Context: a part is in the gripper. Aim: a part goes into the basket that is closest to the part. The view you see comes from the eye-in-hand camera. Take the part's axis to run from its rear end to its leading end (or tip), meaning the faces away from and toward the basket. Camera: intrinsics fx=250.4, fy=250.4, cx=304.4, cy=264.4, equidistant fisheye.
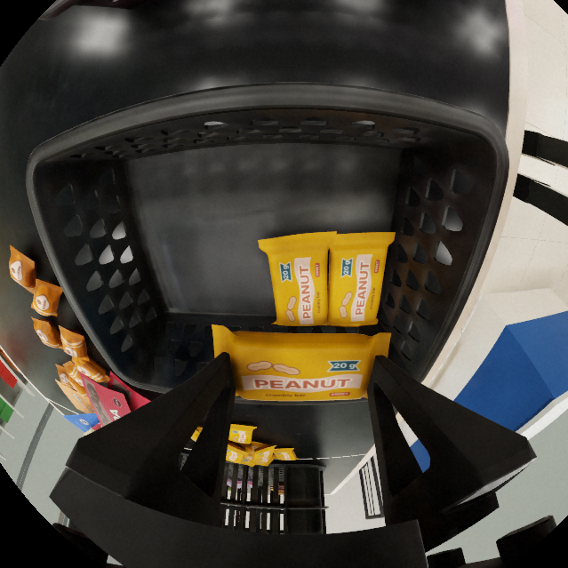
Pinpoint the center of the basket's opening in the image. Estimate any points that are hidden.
(235, 313)
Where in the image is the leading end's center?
(302, 360)
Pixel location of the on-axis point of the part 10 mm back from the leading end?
(302, 376)
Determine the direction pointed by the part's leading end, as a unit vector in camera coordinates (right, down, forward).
[-0.01, -0.37, 0.93]
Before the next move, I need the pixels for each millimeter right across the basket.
2.5
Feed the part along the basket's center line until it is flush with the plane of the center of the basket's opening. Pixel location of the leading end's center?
(301, 354)
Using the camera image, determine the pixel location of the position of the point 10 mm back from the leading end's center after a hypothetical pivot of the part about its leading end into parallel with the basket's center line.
(302, 379)
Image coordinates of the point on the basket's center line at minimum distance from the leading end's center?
(234, 319)
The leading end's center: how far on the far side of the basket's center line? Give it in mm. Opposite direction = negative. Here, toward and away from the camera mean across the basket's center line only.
21.0
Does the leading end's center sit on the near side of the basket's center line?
no
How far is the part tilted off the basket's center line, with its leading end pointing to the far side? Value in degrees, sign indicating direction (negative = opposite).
10
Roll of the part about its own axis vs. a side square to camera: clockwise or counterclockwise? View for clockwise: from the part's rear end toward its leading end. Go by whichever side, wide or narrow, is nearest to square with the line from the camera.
clockwise
